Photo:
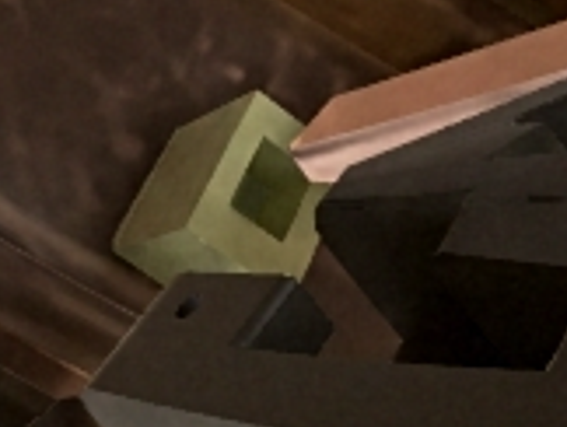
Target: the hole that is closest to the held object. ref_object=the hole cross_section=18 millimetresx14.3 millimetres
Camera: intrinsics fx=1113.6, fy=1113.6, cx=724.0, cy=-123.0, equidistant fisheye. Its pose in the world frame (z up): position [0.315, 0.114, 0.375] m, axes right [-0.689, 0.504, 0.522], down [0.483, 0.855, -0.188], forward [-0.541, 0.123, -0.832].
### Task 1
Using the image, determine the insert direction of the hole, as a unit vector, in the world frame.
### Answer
[0.41, 0.00, -0.91]
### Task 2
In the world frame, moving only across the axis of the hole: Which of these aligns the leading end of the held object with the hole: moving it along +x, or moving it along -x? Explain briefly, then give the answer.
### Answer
Move toward the bottom of the picture ≈ 6.3 mm, along [0.24, 0.97, 0.11]
Move to the far side ≈ -9.7 mm, along [-0.88, 0.26, -0.40]
x: 6.3 × 0.24 + -9.7 × -0.88 = 10.0 mm
Final answer: +x
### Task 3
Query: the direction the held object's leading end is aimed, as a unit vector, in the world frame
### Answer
[0.43, -0.18, -0.88]
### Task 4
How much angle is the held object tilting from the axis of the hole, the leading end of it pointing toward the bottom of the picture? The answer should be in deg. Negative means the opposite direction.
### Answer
-10
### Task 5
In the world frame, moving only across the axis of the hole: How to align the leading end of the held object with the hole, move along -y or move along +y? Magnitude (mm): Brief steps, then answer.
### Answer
Move toward the bottom of the picture ≈ 6.3 mm, along [0.24, 0.97, 0.11]
Move to the far side ≈ -9.7 mm, along [-0.88, 0.26, -0.40]
y: 6.3 × 0.97 + -9.7 × 0.26 = 3.6 mm
Final answer: 3.6 mm +y
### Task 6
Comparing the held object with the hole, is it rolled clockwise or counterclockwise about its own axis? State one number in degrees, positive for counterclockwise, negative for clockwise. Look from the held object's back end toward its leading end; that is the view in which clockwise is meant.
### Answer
-14
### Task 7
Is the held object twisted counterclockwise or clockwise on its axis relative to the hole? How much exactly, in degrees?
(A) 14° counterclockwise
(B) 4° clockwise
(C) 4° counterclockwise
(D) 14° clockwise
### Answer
D
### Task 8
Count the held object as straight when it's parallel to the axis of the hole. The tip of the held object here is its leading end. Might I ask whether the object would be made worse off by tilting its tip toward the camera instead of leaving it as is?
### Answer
Yes
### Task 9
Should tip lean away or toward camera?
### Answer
away
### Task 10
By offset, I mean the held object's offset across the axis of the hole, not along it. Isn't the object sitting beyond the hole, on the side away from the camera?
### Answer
Yes
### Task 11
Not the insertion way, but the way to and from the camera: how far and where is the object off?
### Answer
9.7 mm too far from the camera
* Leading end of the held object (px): x=321, y=138
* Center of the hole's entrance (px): x=272, y=189
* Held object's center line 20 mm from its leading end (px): x=384, y=131
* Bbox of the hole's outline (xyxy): [228, 135, 315, 243]
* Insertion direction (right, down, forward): [-0.76, 0.37, 0.54]
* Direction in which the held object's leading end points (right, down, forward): [-0.85, 0.22, 0.48]
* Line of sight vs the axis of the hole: 30°
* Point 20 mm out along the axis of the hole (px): x=320, y=172
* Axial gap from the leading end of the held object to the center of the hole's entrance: 10.3 mm
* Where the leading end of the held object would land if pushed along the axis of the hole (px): x=297, y=148
